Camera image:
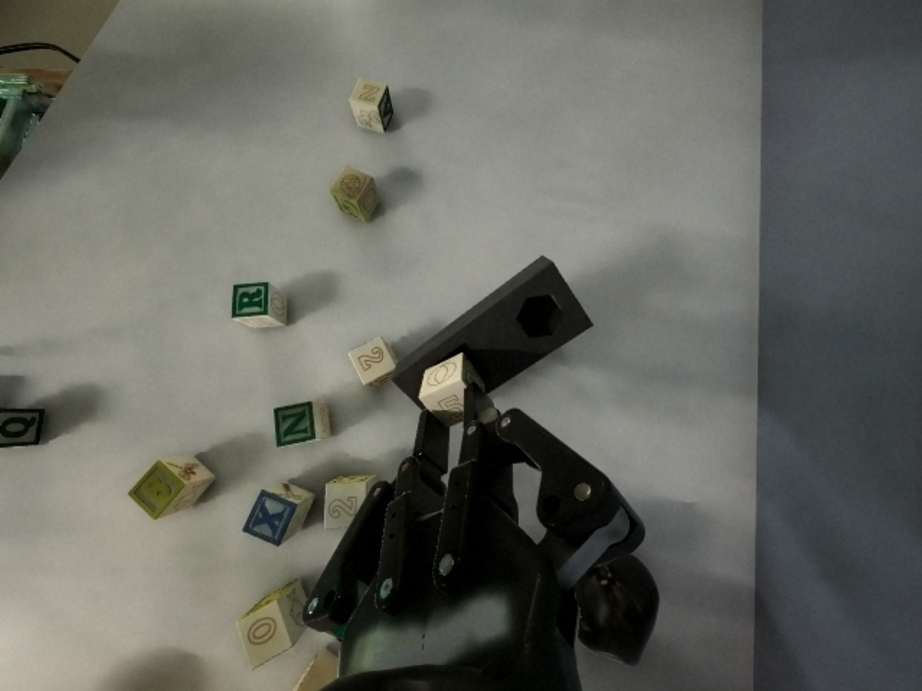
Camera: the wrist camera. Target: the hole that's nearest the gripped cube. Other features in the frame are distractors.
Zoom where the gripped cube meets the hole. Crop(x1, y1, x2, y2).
crop(380, 320, 530, 470)
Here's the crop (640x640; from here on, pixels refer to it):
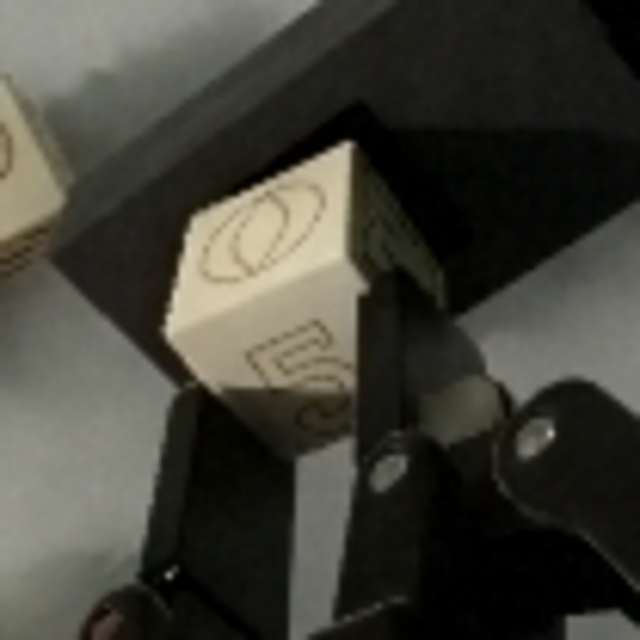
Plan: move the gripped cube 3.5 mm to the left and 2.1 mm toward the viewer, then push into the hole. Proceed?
Not yet. That move goes the wrong way. Tilt the gripped cube's back end 3° to the right and 5° toward the viewer, pivoting on its leading end. Turn it 8° anticlockwise, as seen from its back end. Move the gripped cube 3.5 mm to the right and 2.1 mm toward the viewer. Then slide it straight in.
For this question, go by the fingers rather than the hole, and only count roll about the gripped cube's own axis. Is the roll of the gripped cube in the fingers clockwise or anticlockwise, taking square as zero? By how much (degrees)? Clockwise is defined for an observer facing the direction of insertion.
clockwise, 7°
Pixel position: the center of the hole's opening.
(340,224)
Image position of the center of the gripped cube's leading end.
(318,245)
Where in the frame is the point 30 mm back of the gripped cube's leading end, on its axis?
(307,367)
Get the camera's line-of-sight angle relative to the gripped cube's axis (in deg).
35°
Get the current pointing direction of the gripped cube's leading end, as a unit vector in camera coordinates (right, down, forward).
[0.04, -0.49, 0.87]
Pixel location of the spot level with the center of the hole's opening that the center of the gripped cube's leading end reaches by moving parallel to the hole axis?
(319,235)
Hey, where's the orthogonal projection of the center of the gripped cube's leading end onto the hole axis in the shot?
(340,233)
